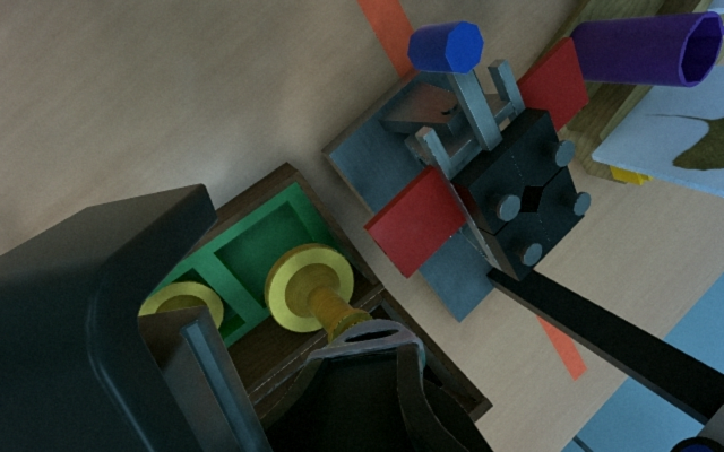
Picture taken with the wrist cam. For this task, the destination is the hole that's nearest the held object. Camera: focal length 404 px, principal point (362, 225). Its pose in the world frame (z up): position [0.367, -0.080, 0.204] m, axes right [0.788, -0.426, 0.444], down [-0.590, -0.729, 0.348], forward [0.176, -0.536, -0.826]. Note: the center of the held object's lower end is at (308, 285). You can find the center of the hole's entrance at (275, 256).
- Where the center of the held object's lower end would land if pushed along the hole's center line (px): (286, 255)
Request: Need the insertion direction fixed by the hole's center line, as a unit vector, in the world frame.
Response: [0.00, 0.00, -1.00]
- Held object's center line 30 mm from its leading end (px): (336, 315)
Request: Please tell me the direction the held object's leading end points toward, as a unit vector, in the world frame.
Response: [-0.07, -0.06, -1.00]
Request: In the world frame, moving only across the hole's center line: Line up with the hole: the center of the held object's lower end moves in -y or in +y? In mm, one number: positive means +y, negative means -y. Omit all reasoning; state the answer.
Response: 3.2
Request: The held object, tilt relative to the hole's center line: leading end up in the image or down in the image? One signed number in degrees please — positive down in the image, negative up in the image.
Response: 4.9
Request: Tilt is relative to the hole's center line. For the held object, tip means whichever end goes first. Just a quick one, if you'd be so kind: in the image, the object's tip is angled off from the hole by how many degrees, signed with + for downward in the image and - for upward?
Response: +4.9°
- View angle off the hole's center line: 29.3°
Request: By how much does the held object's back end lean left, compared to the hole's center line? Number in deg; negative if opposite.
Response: -1.6
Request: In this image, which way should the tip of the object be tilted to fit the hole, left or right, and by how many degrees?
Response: Right, 1.6 degrees
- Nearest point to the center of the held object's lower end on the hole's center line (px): (295, 287)
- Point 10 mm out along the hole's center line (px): (280, 265)
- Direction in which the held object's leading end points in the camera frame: [-0.47, -0.26, 0.84]
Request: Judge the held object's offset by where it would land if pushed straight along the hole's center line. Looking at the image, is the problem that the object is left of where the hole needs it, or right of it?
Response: It's right of it.
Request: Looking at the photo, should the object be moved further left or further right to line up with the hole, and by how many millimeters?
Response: Further left, 5.9 mm
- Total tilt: 5.1°
